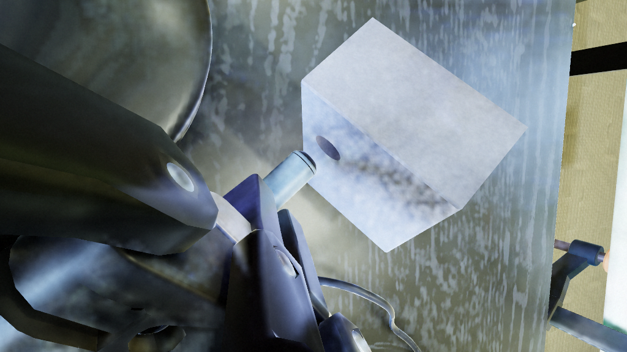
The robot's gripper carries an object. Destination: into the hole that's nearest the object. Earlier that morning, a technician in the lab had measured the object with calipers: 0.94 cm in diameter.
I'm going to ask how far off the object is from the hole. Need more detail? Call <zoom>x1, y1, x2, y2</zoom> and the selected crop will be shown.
<zoom>250, 110, 360, 220</zoom>
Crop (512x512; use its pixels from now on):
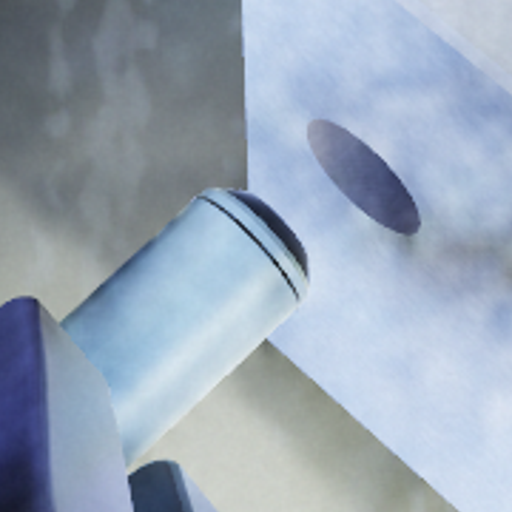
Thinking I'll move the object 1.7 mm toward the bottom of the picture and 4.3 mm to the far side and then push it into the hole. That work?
No. Tilt the object's tail end 3° to the near side, pivoting on its leading end. Then make that move, and push it straight in.
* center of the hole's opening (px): [362, 177]
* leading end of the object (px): [279, 222]
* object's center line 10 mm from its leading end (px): [161, 332]
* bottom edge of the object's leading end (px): [325, 272]
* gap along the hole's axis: 7.5 mm
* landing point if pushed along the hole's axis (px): [360, 143]
